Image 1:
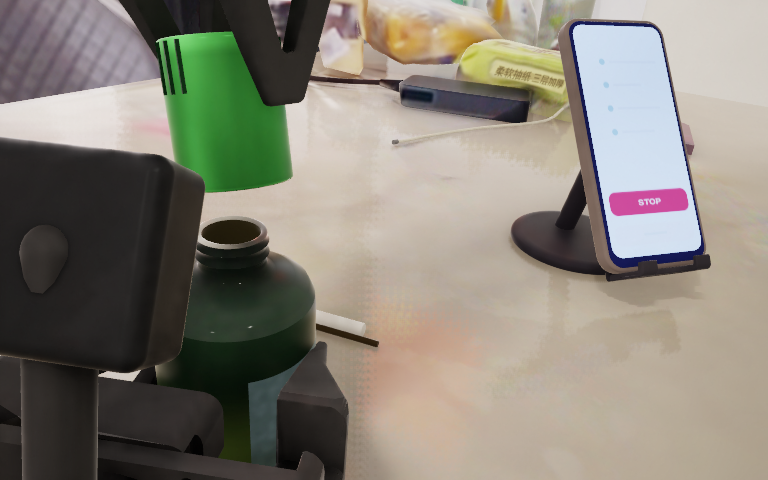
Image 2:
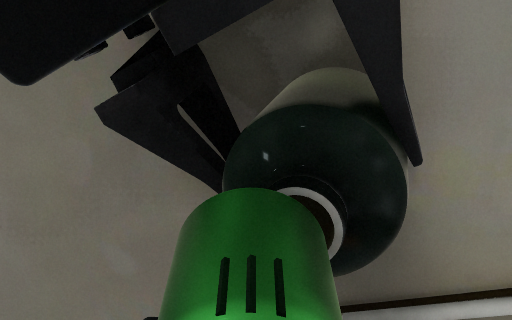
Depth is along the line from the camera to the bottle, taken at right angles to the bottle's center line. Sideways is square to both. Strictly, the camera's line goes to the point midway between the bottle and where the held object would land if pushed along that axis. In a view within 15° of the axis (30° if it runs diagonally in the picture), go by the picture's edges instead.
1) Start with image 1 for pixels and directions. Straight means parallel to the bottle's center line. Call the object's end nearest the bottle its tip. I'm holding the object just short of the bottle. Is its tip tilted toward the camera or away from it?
Toward the camera.
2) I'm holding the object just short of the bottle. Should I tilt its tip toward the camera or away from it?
Away from the camera.
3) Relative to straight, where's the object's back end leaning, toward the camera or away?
It's leaning away from the camera.
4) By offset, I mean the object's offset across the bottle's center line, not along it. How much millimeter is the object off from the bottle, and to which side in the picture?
3 mm to the right
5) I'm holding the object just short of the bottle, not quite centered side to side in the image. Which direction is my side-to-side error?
Rightward.
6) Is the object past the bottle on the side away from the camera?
No
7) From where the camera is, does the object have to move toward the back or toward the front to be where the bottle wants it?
back
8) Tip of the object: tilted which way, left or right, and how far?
5° to the right
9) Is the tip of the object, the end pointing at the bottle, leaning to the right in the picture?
Yes
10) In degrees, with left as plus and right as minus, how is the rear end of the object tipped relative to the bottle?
+5°
